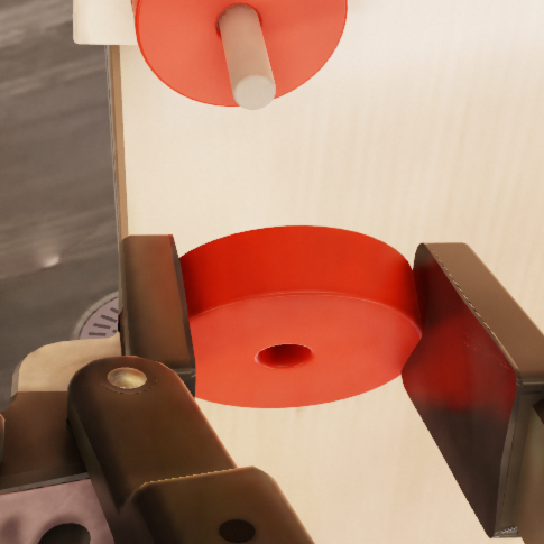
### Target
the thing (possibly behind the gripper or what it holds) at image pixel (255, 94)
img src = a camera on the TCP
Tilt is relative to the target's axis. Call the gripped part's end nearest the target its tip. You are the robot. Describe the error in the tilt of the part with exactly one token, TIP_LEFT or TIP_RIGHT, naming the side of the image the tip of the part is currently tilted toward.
TIP_RIGHT
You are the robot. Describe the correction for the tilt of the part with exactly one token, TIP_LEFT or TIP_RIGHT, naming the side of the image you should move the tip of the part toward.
TIP_LEFT
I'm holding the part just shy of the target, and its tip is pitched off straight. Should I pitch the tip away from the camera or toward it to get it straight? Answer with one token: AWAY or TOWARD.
AWAY
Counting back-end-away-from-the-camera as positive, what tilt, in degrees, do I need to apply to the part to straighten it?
-16 degrees
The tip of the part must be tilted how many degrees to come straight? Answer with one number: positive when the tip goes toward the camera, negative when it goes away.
-16°
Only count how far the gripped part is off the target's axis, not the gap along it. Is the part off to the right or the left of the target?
It's off to the left.
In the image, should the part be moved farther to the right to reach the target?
Yes
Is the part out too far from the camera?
Yes
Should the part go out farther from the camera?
No
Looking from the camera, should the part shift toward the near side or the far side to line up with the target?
Near side
